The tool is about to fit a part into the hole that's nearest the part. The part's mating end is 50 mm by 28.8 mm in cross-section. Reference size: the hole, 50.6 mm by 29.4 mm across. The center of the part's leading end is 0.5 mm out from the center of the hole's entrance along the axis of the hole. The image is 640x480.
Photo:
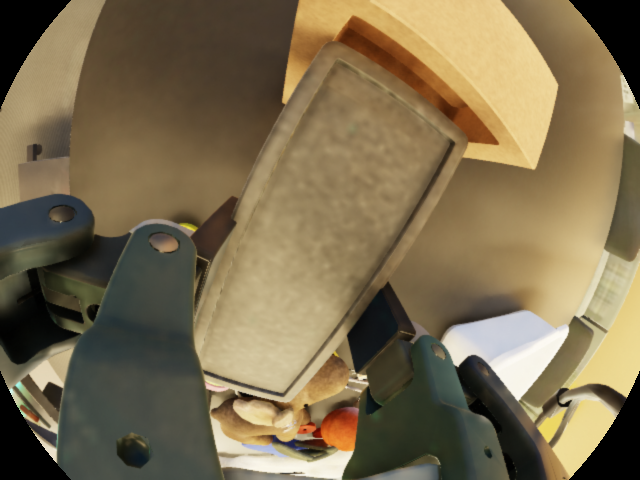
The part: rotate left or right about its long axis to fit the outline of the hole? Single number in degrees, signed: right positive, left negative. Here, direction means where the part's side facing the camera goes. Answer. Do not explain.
2.7
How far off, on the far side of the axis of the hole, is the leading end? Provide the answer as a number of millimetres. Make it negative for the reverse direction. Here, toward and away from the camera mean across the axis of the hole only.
9
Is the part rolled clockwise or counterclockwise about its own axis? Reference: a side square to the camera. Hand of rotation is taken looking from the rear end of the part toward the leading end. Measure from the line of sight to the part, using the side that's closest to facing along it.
Clockwise
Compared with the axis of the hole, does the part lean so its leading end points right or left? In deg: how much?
Left, 0.6 degrees
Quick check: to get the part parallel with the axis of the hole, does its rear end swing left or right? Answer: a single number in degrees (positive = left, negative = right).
0.6
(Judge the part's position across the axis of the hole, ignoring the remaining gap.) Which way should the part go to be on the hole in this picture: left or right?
right
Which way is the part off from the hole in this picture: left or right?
left
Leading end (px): (389, 95)
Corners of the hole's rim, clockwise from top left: (349, 11), (501, 145), (439, 141), (321, 58)
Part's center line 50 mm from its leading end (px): (313, 232)
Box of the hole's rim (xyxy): [321, 11, 501, 145]
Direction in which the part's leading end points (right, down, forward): [0.47, -0.85, -0.24]
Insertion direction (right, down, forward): [0.48, -0.85, -0.24]
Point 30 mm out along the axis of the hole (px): (360, 180)
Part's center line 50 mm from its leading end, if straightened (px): (312, 232)
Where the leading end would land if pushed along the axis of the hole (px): (390, 94)
